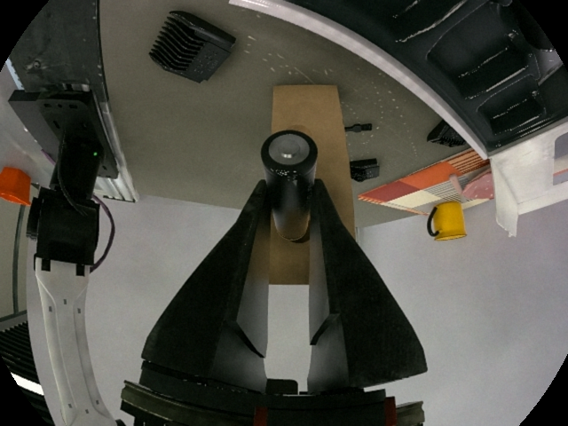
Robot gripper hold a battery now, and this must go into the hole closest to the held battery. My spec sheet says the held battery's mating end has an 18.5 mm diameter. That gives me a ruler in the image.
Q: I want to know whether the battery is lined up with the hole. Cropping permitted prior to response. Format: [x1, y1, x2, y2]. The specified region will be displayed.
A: [220, 150, 350, 280]
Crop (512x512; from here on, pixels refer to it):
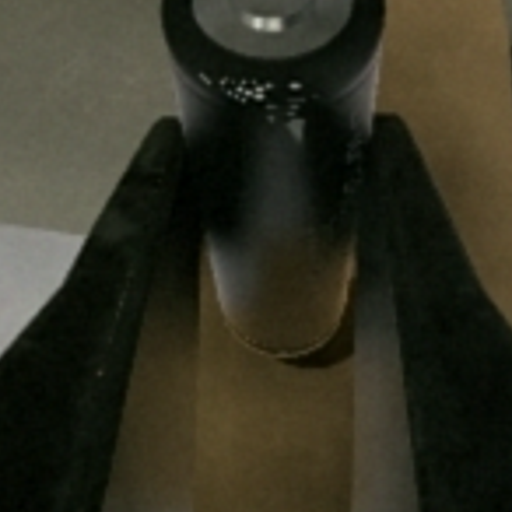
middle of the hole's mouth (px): [312, 302]
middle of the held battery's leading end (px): [283, 298]
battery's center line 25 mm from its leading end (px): [280, 225]
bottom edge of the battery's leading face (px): [283, 358]
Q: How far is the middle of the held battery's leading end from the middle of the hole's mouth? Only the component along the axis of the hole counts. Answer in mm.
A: Can't tell exactly when looking along the axis: roughly 0 to 5 mm. A side view would help.
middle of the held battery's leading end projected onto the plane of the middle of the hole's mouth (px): [283, 301]
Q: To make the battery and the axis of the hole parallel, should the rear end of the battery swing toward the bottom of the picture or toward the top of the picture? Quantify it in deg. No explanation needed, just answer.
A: 9° down
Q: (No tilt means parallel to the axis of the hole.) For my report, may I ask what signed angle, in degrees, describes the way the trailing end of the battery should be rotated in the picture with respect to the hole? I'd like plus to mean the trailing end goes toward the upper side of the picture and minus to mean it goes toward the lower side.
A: -9°
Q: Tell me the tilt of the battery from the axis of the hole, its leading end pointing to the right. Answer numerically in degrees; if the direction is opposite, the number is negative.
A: -1
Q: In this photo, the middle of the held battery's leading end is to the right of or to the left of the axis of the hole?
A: left
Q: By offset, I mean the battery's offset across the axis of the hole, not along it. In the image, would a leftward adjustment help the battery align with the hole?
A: No
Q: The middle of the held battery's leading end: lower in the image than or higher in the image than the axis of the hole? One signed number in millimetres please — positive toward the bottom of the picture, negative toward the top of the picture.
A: -0.1
